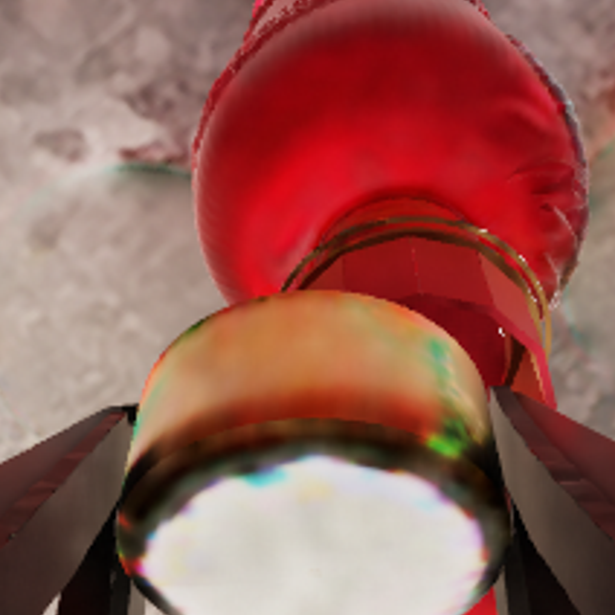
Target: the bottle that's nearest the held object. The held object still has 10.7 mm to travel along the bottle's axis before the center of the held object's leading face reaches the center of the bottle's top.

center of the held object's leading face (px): (314, 422)
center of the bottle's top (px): (418, 415)
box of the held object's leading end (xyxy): [140, 287, 487, 528]
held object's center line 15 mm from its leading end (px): (315, 509)
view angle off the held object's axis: 46°
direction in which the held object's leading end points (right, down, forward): [0.00, -0.52, 0.85]
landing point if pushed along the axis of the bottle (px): (314, 377)
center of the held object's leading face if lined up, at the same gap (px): (424, 461)
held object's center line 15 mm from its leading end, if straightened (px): (313, 494)
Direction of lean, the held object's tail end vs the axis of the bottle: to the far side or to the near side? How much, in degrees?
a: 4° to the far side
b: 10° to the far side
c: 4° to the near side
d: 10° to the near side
b
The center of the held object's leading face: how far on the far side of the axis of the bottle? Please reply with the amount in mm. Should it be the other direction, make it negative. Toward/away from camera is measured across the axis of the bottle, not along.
-7.8
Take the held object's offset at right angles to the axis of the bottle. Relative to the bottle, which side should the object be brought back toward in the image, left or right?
Right
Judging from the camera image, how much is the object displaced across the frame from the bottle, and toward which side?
14.3 mm toward the left
